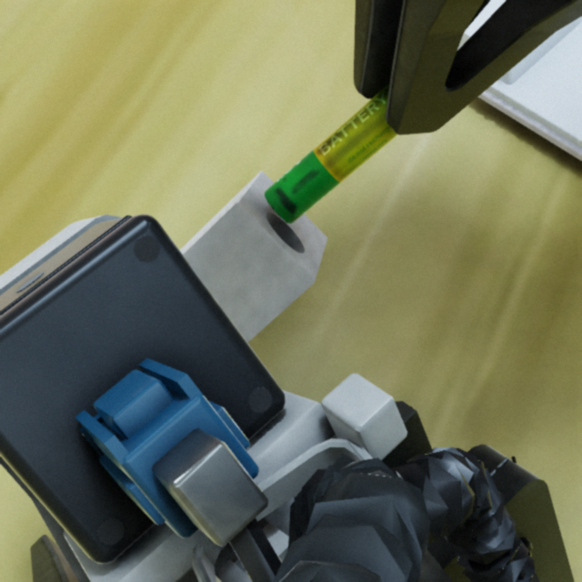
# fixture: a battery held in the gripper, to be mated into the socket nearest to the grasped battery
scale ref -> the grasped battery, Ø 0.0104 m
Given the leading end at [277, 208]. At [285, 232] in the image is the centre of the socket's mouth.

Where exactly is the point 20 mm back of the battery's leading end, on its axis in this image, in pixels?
[339, 155]
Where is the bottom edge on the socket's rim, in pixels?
[304, 252]
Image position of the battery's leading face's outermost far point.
[280, 206]
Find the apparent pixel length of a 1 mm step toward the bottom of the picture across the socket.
4.1
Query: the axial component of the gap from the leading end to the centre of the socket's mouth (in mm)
2.1
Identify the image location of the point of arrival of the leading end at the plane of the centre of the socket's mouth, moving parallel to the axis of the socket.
[271, 214]
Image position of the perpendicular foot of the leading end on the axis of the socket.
[291, 227]
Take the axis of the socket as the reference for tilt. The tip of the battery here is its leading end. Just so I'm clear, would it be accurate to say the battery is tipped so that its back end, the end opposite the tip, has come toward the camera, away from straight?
No
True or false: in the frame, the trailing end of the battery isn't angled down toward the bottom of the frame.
False
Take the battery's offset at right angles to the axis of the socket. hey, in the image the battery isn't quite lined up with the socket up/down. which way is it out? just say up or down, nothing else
up
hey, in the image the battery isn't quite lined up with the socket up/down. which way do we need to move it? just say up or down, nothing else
down
